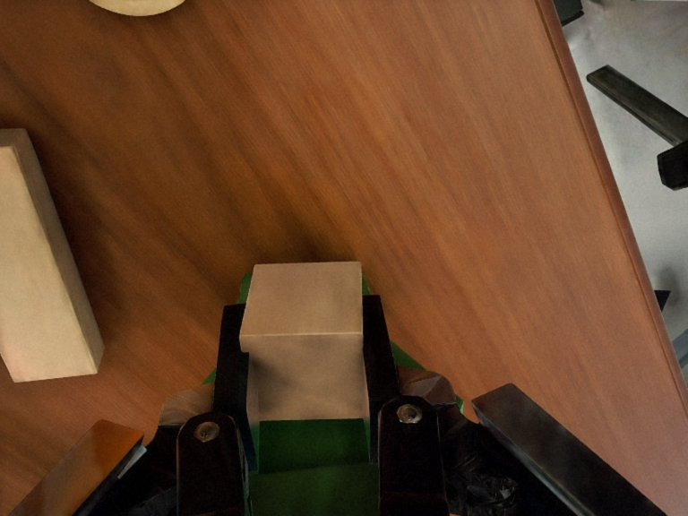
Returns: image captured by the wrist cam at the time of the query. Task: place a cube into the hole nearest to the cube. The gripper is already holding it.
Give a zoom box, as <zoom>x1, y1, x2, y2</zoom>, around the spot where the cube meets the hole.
<zoom>140, 196, 460, 516</zoom>
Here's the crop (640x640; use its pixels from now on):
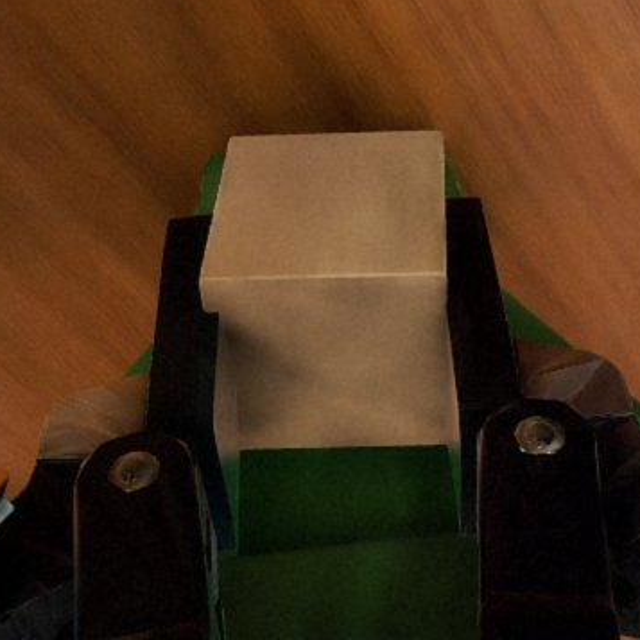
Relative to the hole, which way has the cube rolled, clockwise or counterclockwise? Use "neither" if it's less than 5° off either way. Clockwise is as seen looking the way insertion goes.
Clockwise
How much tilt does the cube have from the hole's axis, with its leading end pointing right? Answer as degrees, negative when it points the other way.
-1
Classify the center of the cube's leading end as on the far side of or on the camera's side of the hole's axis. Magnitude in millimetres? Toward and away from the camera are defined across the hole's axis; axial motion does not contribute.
Far side, 3.8 mm
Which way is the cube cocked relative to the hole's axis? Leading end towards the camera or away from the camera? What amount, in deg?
Towards, 1°
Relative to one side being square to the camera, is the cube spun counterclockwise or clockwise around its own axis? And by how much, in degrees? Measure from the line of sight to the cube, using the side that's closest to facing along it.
Clockwise, 7°
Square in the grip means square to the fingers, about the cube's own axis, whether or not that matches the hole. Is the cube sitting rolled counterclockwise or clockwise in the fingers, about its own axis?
Clockwise
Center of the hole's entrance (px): (346, 440)
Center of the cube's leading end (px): (344, 366)
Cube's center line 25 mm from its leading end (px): (331, 220)
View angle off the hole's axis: 41°
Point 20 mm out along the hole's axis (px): (334, 334)
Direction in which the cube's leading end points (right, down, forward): [0.04, 0.83, 0.56]
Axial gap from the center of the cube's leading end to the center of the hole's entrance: 10.4 mm
